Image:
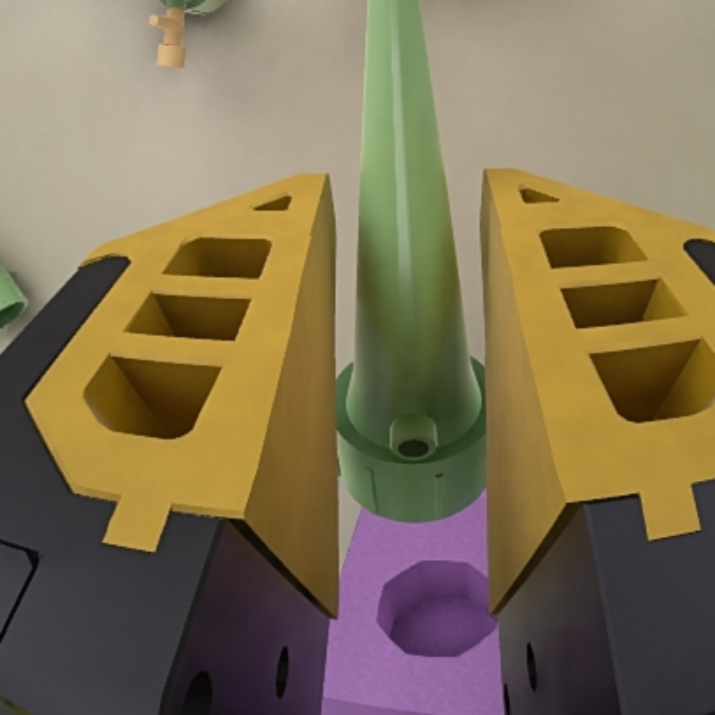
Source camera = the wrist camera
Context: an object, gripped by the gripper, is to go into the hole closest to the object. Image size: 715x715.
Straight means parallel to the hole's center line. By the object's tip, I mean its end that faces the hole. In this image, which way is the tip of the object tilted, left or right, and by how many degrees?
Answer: Left, 3 degrees
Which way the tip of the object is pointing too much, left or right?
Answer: It points too much to the left.
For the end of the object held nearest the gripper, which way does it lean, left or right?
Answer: right
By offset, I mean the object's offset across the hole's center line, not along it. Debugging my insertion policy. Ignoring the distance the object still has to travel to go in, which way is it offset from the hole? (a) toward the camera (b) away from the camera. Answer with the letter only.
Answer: a
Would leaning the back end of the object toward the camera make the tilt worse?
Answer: Yes
